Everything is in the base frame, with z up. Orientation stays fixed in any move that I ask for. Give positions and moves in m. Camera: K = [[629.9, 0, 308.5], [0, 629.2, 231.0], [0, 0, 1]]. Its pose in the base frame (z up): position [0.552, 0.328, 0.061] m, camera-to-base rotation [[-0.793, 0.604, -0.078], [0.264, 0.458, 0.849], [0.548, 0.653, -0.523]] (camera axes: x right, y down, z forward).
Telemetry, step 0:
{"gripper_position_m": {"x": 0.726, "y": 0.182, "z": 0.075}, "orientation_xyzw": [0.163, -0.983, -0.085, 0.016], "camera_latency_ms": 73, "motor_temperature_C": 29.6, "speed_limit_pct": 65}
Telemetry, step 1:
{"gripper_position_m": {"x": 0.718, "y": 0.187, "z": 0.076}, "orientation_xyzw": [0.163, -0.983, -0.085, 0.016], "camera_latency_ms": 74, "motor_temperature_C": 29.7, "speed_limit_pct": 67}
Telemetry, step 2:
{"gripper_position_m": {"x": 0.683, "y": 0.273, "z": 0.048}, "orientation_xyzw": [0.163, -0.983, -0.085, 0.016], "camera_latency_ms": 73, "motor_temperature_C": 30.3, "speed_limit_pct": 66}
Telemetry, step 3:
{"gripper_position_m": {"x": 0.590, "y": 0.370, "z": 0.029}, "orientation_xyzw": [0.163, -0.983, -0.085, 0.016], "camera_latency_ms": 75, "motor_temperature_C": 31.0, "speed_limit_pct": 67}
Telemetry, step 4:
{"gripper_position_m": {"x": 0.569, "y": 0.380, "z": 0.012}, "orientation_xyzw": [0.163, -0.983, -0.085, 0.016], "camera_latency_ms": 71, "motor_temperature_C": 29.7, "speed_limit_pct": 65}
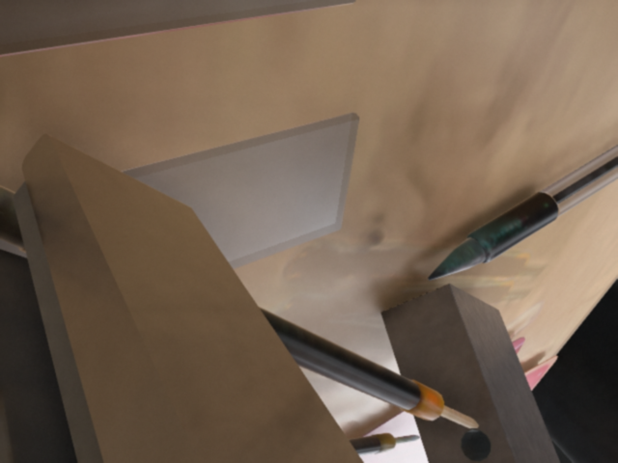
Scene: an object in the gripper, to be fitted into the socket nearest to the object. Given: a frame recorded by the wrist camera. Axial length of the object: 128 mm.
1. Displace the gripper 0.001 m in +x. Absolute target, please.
{"x": 0.570, "y": 0.380, "z": 0.012}

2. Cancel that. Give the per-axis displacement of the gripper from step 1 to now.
{"x": -0.149, "y": 0.193, "z": -0.064}
